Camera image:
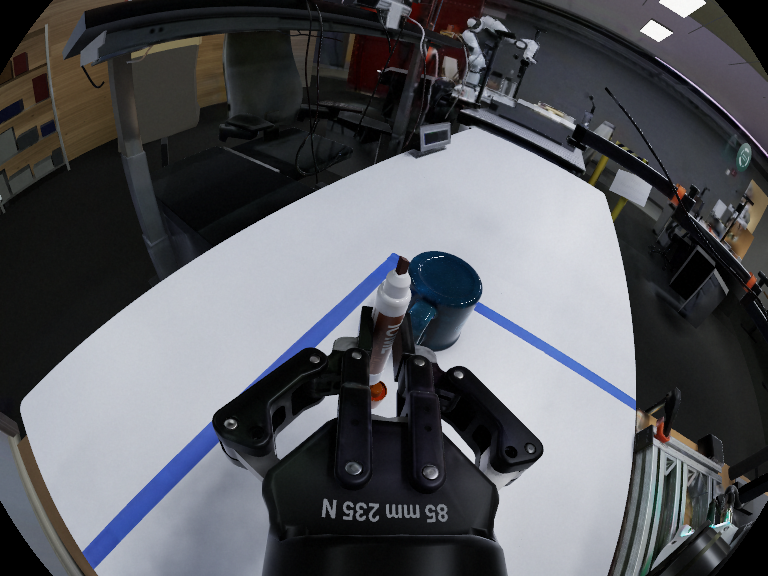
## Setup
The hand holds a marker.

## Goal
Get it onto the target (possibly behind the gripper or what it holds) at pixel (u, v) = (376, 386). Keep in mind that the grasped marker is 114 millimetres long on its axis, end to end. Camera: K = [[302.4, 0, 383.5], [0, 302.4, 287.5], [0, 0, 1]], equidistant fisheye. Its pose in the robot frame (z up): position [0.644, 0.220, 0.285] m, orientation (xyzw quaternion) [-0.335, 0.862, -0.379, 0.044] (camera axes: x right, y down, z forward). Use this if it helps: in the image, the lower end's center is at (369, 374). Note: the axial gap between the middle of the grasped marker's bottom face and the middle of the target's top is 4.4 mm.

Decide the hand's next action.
Move the marker 8 mm right and 6 mm closer to the camera. Then guide it straight on.

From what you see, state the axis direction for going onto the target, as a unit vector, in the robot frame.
[0.00, 0.00, -1.00]

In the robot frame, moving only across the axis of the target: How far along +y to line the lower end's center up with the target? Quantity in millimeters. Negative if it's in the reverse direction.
2

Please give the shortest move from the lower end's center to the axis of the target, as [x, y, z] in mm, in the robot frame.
[-9.3, 2.3, 0.0]

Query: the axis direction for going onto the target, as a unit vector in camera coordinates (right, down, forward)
[-0.18, 0.68, 0.71]

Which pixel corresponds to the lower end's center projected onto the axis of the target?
(377, 384)

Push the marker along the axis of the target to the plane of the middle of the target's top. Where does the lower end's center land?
(368, 377)

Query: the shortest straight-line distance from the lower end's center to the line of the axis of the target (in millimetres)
10 mm
